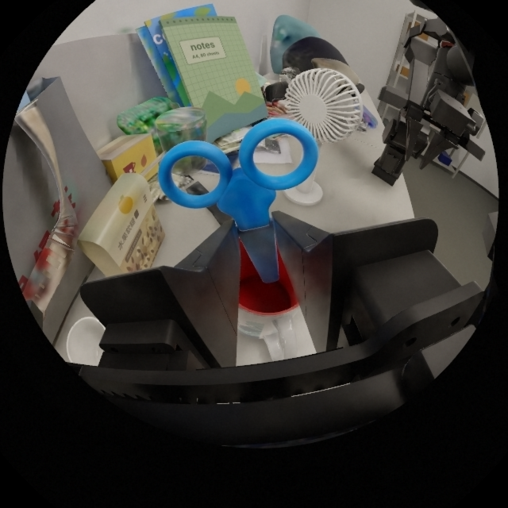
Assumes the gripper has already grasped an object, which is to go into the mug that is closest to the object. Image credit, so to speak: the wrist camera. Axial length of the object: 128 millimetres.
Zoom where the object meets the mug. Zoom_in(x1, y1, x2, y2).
zoom_in(180, 210, 360, 390)
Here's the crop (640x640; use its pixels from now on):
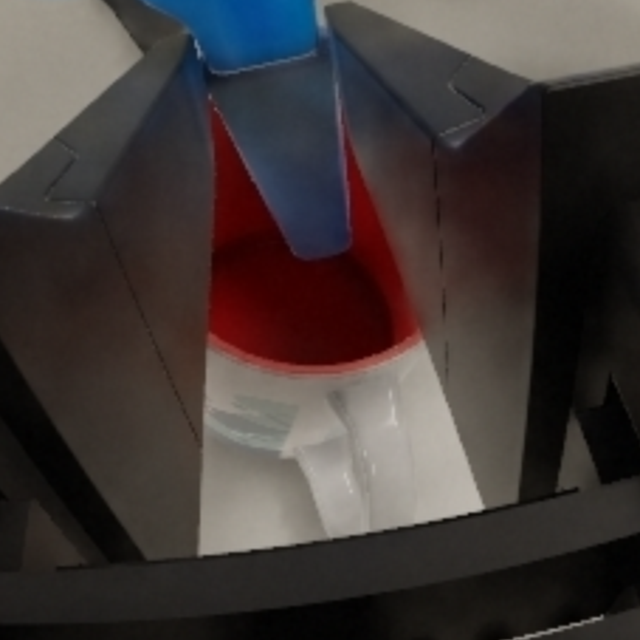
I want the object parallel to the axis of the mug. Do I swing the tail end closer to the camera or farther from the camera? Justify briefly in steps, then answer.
Leading end at [323, 247]
50 mm back along its center line: [288, 129]
If it were straight, that would be at [358, 116]
The difference has a component of 23.6 px closer to the camera
At about 4.81 px/mm, that's 23.6 / 4.81 = 4.9 mm
Its tail end leans asin(4.9 / 50) = 6° that way, so its leading end points farther from the camera
Answer: farther
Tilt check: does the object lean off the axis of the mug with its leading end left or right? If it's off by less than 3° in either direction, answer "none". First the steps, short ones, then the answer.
Leading end at [323, 247]
50 mm back along its center line: [288, 129]
If it were straight, that would be at [358, 116]
The difference has a component of 65.2 px left
At about 5.91 px/mm, that's 65.2 / 5.91 = 11.0 mm
Its tail end leans asin(11.0 / 50) = 13° that way, so its leading end points right
Answer: right
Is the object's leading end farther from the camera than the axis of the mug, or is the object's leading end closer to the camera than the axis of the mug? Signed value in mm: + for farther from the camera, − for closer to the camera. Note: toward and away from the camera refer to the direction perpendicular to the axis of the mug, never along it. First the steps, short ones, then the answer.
Leading end at [323, 247], mug at [309, 205]
Gap along the axis ≈ 0.6 mm
Pushed straight in, it lands at [322, 248]
Its miss has a component of 39.0 px closer to the camera
Scale that way ≈ 3.88 px/mm
Offset = 39.0 / 3.88 = 10.1 mm
Answer: -10.1
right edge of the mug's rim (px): [470, 243]
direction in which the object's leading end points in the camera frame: [0.19, 0.50, 0.85]
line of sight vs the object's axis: 24°
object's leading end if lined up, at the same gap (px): [310, 203]
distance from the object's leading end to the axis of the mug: 11.3 mm
